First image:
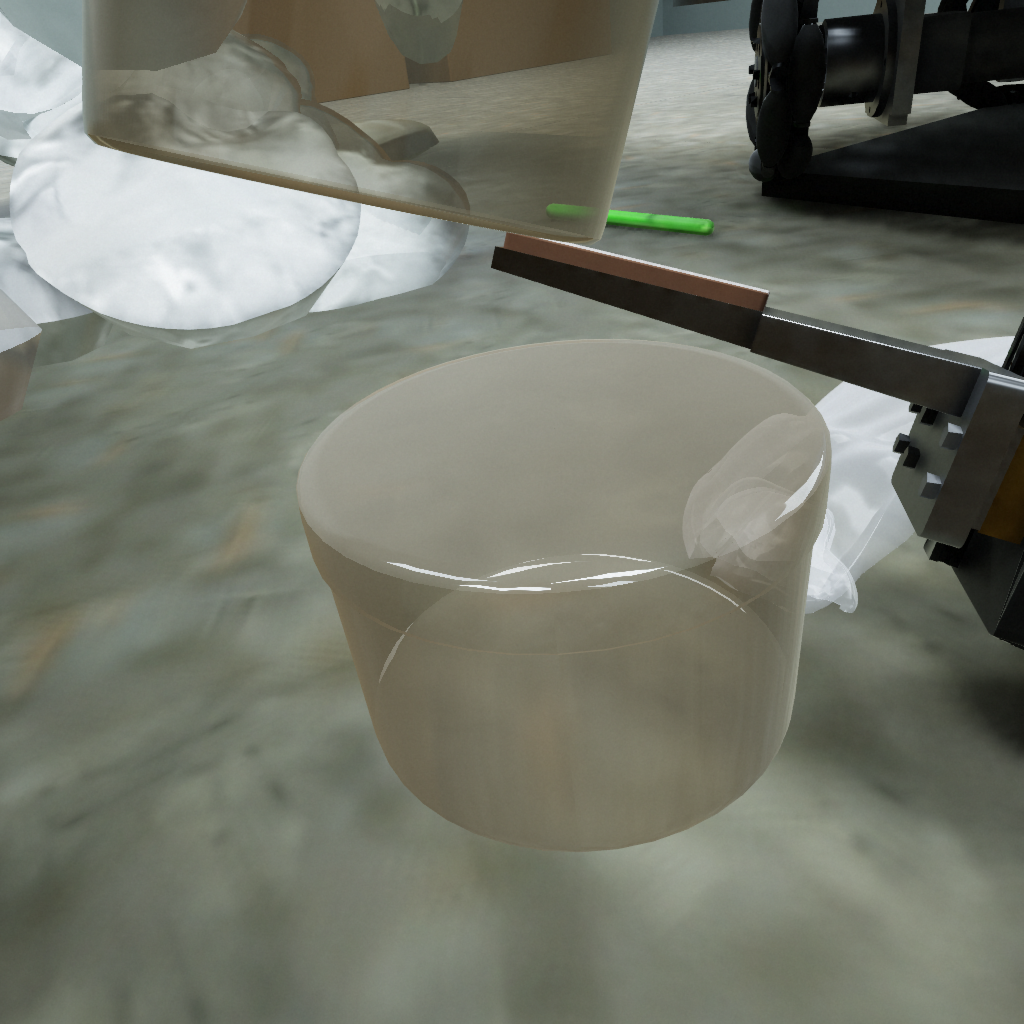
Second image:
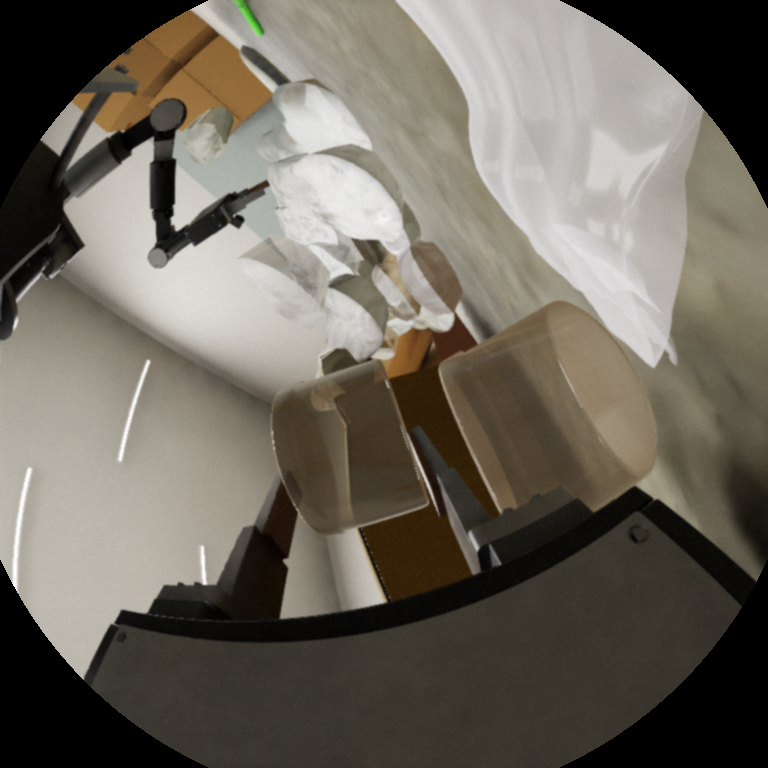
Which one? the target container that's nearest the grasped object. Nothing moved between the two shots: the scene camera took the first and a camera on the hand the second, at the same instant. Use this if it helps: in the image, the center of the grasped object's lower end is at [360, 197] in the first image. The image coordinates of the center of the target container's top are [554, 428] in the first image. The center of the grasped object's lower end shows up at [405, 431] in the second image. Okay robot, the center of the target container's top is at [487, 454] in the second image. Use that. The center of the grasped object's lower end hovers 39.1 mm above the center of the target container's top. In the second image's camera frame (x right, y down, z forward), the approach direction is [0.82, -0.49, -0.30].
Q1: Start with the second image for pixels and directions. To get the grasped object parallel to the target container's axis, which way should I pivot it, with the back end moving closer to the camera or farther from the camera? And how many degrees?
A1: farther, 19.5°

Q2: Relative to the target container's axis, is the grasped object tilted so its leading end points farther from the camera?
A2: yes

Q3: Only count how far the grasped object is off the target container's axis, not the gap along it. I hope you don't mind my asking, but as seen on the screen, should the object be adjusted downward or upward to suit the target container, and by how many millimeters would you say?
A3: Downward, 30.1 mm

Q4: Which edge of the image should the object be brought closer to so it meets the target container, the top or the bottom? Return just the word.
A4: bottom

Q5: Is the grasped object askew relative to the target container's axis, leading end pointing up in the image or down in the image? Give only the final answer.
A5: down

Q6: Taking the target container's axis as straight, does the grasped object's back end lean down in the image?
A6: no

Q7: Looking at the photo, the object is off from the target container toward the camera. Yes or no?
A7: No

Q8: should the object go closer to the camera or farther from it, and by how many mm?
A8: closer to the camera, 26.0 mm
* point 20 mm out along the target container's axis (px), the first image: [544, 321]
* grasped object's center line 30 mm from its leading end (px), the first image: [382, 14]
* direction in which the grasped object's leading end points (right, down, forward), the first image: [-0.19, 0.92, 0.34]
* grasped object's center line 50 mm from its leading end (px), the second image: [325, 456]
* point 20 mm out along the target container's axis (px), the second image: [449, 473]
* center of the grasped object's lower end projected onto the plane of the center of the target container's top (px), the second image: [464, 399]
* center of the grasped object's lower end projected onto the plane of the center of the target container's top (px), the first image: [399, 393]
